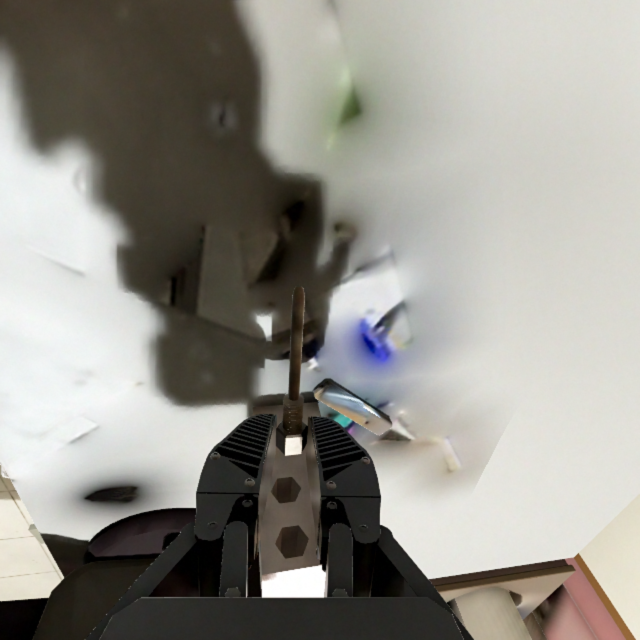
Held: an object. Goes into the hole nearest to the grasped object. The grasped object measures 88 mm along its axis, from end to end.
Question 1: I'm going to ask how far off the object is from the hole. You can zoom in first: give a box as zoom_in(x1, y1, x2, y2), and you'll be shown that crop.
zoom_in(160, 320, 380, 540)
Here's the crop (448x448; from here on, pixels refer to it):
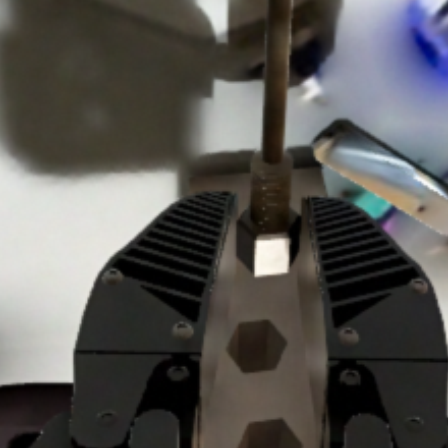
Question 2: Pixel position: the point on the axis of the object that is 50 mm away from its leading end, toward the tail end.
(275, 88)
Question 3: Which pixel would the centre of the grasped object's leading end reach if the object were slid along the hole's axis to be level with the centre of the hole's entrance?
(262, 334)
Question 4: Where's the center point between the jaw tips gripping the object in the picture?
(268, 230)
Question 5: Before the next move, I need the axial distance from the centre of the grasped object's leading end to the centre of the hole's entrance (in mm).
35 mm
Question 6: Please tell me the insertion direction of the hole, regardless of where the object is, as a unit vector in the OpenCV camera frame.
[-0.08, 0.82, 0.57]
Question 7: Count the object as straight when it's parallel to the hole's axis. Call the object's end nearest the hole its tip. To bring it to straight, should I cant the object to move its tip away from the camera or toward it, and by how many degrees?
Tip away from the camera, 9°
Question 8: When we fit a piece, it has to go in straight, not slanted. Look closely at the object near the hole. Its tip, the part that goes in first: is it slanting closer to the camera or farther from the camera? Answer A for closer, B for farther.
A
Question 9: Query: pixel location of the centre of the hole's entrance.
(256, 345)
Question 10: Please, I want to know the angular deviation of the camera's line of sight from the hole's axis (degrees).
31°
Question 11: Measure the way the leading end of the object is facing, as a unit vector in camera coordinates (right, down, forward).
[-0.07, 0.90, 0.44]
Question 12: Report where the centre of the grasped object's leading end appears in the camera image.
(267, 256)
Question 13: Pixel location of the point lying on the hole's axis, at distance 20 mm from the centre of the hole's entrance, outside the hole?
(258, 302)
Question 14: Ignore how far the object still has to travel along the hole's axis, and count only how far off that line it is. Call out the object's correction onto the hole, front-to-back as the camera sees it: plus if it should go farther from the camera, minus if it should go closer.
-3 mm
